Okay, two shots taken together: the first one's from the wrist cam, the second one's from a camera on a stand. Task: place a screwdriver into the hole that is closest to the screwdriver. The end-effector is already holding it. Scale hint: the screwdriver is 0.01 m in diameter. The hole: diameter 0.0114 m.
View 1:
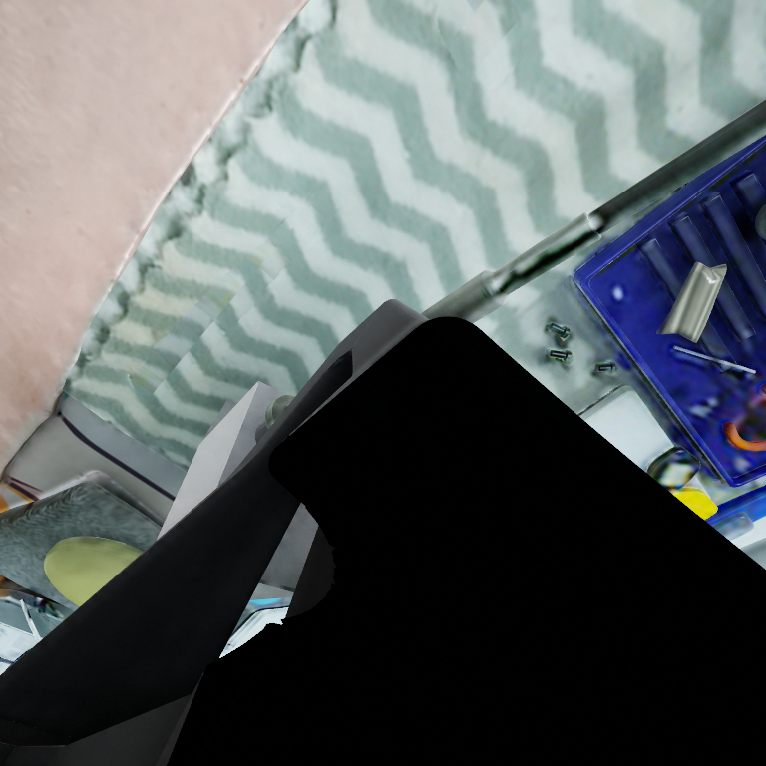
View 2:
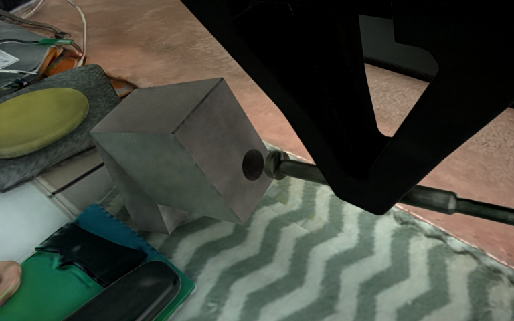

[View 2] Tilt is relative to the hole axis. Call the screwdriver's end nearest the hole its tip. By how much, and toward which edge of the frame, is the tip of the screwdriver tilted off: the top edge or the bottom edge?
6° toward the top edge
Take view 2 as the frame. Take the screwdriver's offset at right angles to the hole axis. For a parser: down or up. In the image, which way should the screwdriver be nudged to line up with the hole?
down
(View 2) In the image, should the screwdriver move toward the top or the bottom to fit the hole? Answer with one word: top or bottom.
bottom
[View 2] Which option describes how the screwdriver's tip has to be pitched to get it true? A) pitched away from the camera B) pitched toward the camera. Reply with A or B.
B
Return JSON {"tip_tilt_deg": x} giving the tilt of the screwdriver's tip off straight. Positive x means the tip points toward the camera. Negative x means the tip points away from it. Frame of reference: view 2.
{"tip_tilt_deg": -2}
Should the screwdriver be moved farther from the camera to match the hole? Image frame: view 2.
No
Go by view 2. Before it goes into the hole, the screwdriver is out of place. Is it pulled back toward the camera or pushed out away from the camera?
Pushed out
